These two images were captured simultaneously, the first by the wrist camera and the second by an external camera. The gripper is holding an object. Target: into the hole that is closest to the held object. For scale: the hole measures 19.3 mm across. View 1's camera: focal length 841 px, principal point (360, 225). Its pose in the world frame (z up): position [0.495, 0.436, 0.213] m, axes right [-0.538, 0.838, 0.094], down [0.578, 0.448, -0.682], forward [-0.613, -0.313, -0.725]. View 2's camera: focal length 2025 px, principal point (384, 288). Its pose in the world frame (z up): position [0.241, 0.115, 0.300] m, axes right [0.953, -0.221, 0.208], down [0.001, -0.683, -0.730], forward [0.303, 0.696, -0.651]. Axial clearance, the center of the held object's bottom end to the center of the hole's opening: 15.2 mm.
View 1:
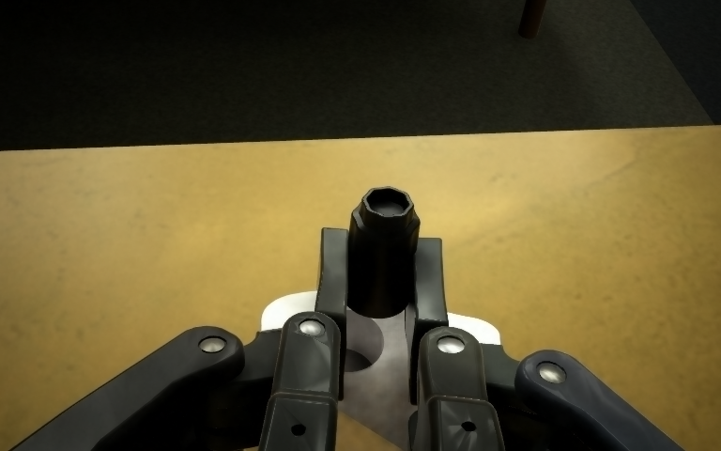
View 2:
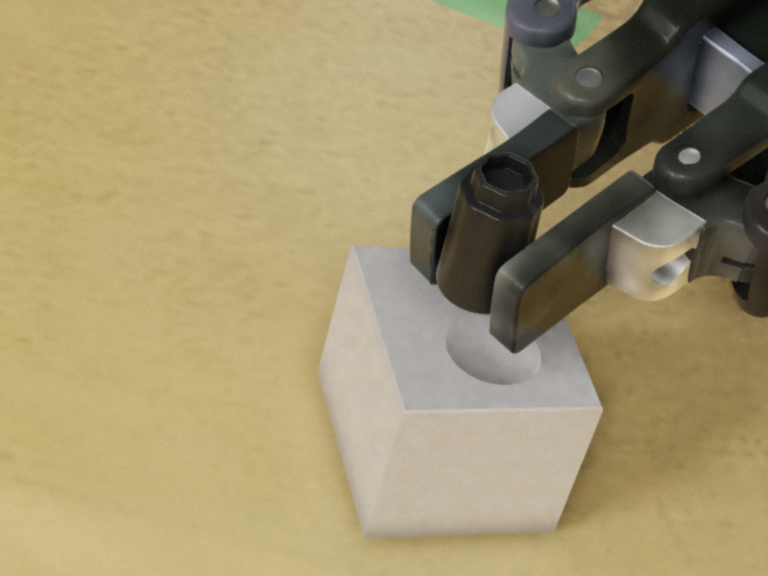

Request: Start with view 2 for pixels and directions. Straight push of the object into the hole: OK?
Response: No. Swing the object's upper end 2.6° right and 5.9° farther from the camera, pivoting on its bottom. Move the object 6.8 mm right. Then slide it straight in.
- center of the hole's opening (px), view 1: (346, 339)
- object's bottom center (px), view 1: (375, 294)
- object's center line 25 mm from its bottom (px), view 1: (386, 215)
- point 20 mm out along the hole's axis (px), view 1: (353, 290)
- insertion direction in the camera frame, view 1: [-0.09, 0.68, 0.73]
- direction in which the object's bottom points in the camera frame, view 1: [-0.08, 0.76, 0.65]
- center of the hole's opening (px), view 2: (493, 349)
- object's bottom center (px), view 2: (479, 282)
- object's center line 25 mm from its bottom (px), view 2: (502, 189)
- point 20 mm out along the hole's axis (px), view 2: (519, 275)
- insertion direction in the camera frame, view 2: [-0.21, 0.73, 0.65]
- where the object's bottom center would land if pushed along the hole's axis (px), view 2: (460, 338)
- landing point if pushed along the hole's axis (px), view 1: (369, 330)
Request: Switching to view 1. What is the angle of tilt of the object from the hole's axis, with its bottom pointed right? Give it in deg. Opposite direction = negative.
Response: 1.4
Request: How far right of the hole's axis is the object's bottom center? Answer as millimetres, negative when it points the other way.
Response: 5.4
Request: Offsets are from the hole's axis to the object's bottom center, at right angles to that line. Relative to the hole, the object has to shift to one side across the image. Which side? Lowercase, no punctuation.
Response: left
